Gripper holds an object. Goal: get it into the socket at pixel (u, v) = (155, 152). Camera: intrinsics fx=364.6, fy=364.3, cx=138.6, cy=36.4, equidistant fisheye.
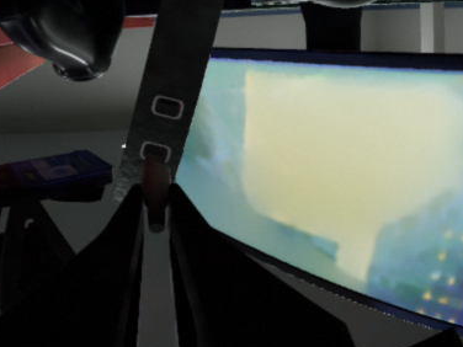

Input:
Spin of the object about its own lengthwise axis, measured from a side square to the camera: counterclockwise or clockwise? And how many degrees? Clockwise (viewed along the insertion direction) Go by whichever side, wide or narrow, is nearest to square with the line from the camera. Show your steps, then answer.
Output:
Across its leading end, its midline runs from (145, 153) to (164, 159)
Square to the camera, that would run from (144, 156) to (165, 155)
So it's rolled about 25° clockwise
So: clockwise, 25°
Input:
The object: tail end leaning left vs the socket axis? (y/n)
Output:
no
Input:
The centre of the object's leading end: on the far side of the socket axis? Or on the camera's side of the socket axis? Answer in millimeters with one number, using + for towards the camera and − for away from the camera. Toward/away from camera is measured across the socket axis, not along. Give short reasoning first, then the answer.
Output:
Leading end at (155, 156), socket at (155, 152)
Gap along the axis ≈ 22.5 mm
Pushed straight in, it lands at (159, 135)
Its miss has a component of 18.0 px towards the camera
Scale that way ≈ 2.34 px/mm
Offset = 18.0 / 2.34 = 7.7 mm
So: 7.7
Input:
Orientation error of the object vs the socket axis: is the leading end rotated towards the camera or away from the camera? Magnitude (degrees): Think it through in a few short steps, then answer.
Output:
If it were straight, the object would be seen about 22° from end-on
It's seen about 38° from end-on
Its tail end leans 38 - 22 = 16° away from the camera, so its leading end points towards the camera
So: towards, 16°
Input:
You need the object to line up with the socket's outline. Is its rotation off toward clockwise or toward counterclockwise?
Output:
It's off toward clockwise.
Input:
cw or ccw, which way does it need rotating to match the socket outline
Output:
ccw
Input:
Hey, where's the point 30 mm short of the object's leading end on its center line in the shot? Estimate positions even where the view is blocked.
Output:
(156, 223)
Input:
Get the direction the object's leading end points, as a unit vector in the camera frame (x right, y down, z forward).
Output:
[0.02, -0.34, 0.94]
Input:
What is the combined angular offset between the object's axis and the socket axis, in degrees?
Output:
17°
